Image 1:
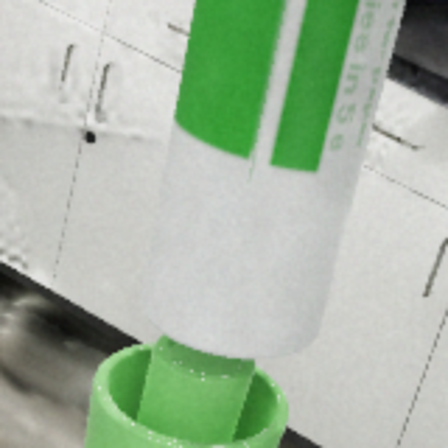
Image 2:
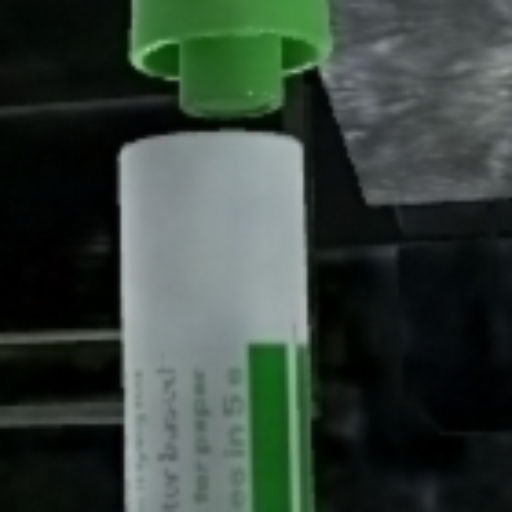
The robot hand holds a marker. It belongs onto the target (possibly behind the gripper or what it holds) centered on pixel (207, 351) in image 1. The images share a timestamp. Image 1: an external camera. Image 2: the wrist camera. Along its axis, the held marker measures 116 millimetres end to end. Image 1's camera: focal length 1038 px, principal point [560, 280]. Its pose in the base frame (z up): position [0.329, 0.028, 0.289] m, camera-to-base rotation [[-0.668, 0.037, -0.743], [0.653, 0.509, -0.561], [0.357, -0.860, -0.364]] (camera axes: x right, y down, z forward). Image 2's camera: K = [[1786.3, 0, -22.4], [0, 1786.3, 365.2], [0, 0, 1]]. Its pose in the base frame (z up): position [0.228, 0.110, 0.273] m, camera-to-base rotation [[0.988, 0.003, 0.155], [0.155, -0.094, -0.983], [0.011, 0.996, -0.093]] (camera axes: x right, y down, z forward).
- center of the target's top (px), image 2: [231, 108]
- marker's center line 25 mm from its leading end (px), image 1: [286, 73]
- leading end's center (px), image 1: [231, 318]
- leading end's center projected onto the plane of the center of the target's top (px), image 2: [209, 109]
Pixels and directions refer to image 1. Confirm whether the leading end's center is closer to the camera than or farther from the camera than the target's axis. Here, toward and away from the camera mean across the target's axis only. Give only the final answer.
farther
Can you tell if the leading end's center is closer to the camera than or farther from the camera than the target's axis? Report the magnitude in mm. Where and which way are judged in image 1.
farther, 2 mm
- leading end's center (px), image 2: [209, 144]
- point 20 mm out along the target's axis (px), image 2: [236, 321]
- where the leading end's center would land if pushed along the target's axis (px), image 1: [223, 346]
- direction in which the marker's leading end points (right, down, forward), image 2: [-0.02, -1.00, 0.03]
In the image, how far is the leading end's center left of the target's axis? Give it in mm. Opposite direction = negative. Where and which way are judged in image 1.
-1
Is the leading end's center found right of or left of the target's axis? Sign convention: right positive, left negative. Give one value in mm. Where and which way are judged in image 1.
1
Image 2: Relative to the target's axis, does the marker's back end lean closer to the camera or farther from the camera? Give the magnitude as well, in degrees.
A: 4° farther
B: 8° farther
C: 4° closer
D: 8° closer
A
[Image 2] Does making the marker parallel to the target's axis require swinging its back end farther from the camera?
no
